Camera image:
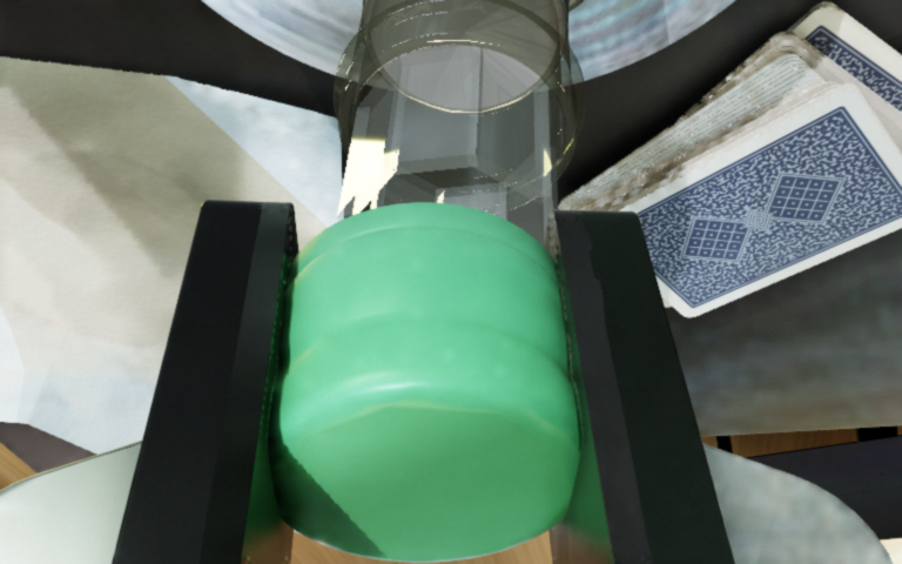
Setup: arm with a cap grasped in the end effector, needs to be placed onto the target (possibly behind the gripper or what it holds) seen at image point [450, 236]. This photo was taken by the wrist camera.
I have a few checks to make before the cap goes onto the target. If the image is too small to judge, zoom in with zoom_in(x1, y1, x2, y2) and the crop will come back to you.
zoom_in(160, 0, 670, 510)
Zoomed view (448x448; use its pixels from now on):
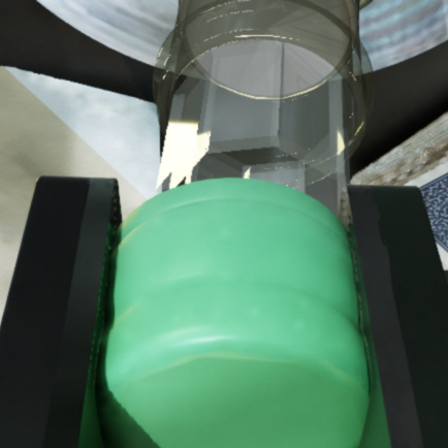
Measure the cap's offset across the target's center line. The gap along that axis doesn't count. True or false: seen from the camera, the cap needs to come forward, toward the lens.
True
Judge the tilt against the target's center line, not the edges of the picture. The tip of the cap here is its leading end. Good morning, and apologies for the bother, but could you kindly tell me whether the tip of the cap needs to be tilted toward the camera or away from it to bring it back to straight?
Toward
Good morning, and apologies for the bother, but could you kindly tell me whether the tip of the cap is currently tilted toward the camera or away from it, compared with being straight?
Away
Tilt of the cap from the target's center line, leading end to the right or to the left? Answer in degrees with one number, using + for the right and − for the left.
-4
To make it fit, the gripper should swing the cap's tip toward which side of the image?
Right
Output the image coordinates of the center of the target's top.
[255, 207]
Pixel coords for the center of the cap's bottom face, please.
[232, 269]
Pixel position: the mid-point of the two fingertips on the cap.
[229, 246]
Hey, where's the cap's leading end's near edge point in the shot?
[237, 175]
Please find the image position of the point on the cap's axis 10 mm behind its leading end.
[232, 349]
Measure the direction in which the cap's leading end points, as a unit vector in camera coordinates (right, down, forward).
[-0.03, -0.72, 0.69]
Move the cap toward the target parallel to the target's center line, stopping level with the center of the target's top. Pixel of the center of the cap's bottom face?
[235, 229]
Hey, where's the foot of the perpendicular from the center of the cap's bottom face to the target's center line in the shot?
[252, 248]
